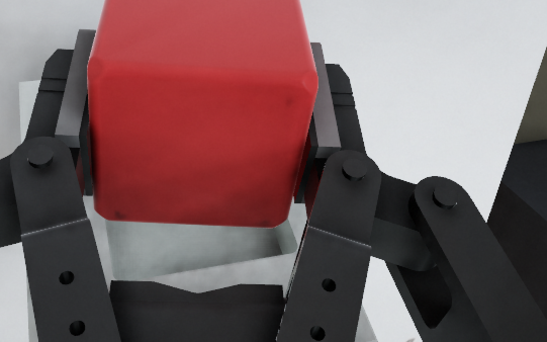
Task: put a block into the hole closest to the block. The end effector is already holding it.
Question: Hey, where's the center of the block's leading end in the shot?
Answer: [192, 161]

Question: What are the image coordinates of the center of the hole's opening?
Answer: [191, 190]

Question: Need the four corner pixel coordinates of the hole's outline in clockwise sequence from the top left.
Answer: [93, 136], [250, 119], [300, 251], [114, 283]

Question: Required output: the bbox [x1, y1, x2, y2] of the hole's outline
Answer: [93, 119, 300, 283]

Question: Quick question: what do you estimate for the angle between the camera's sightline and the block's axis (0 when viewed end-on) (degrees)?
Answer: 46.2°

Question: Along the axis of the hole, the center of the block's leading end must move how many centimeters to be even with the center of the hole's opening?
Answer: 1.85 cm

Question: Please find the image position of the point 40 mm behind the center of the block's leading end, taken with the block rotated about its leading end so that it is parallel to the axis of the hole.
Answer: [205, 52]

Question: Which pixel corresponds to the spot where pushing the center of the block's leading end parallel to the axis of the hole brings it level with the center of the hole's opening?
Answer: [188, 201]

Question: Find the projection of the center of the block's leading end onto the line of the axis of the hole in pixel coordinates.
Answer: [195, 151]

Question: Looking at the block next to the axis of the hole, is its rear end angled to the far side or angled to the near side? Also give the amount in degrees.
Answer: Far side, 6.5°

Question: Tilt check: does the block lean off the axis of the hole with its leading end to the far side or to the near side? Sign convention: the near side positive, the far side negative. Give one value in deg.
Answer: 6.5

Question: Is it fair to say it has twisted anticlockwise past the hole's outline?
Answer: No

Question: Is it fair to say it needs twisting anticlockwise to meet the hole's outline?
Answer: Yes

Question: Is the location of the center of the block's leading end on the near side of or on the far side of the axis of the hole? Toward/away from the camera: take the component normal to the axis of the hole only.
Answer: Near side

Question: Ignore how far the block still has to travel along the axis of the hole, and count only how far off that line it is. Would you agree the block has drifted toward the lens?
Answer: Yes

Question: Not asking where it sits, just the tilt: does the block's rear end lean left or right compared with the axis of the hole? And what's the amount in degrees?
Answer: Left, 1.1°
